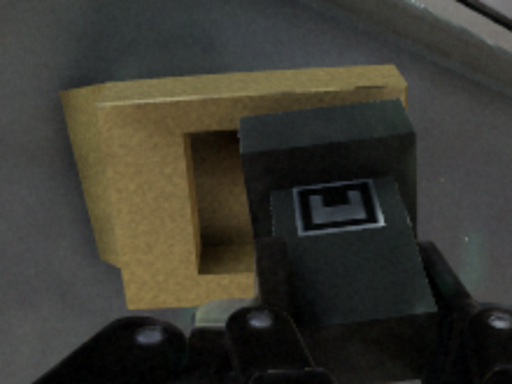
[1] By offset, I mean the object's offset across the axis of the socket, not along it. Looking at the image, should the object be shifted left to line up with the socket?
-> Yes
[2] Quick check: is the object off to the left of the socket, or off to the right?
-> It's off to the right.
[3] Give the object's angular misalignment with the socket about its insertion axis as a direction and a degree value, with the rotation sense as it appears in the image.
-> anticlockwise 4.1 deg
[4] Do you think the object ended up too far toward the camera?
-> Yes
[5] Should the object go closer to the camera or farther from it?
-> Farther
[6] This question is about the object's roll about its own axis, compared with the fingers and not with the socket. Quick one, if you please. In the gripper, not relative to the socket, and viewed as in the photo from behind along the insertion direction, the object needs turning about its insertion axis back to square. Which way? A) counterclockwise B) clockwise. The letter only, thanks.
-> B
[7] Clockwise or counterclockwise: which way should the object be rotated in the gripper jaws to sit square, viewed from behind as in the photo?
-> Clockwise
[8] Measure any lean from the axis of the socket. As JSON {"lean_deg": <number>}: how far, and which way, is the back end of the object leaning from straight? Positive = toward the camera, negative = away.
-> {"lean_deg": -8.4}
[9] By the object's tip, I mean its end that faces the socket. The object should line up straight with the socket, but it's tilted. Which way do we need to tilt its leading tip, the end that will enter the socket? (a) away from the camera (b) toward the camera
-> a
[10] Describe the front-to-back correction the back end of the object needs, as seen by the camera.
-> Leaning toward the camera
